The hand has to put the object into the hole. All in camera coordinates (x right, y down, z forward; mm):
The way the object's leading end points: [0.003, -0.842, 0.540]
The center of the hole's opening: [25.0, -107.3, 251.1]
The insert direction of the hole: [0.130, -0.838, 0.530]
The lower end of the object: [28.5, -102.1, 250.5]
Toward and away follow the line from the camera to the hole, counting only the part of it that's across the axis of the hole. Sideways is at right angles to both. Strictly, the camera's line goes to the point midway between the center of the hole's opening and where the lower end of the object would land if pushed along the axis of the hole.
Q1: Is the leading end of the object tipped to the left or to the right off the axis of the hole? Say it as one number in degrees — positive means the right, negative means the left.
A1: -7
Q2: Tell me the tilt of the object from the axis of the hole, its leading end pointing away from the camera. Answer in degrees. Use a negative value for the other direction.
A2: 0
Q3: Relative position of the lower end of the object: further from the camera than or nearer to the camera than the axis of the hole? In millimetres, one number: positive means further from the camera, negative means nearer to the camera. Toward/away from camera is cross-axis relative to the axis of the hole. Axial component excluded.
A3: 2
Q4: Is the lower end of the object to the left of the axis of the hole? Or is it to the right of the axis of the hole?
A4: right
